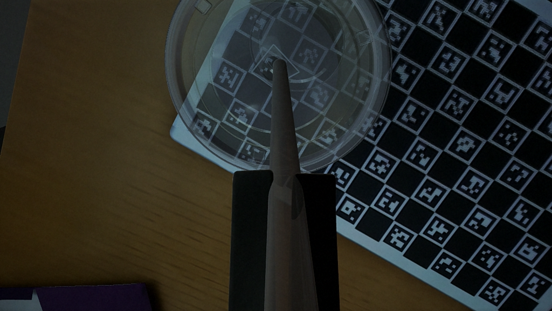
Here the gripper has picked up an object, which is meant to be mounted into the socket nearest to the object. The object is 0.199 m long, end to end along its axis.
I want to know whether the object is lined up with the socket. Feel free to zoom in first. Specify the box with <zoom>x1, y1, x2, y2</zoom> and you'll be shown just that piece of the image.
<zoom>250, 0, 350, 100</zoom>
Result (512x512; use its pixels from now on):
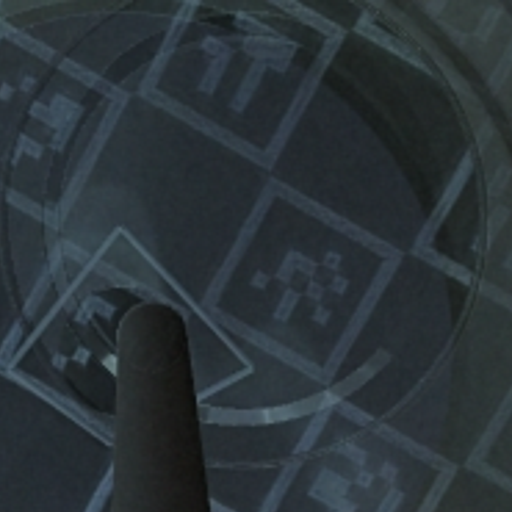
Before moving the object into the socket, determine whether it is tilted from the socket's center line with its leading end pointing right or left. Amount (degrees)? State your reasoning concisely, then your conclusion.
Leading end at x=152, y=337
50 mm back along its center line: x=157, y=447
If it were straight, that would be at x=45, y=444
The difference has a component of 111.2 px right
At about 14.86 px/mm, that's 111.2 / 14.86 = 7.5 mm
Its back end leans asin(7.5 / 50) = 9° that way, so its leading end points left
Answer: 9° left
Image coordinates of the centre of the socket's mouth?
x=134, y=340
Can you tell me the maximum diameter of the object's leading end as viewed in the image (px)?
72
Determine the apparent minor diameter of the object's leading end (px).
71
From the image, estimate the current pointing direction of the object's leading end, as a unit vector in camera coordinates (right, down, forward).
[0.00, -0.31, 0.95]
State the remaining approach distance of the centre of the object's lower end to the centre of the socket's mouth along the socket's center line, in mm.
Hard to tell when looking along the axis: probably 0 to 14 mm. A look from the side would settle it.
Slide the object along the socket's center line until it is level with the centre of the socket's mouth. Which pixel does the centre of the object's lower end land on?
x=156, y=333
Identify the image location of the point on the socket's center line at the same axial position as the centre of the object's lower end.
x=130, y=344
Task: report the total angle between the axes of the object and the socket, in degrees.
9
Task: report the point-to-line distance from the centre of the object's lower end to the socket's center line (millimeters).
2.0
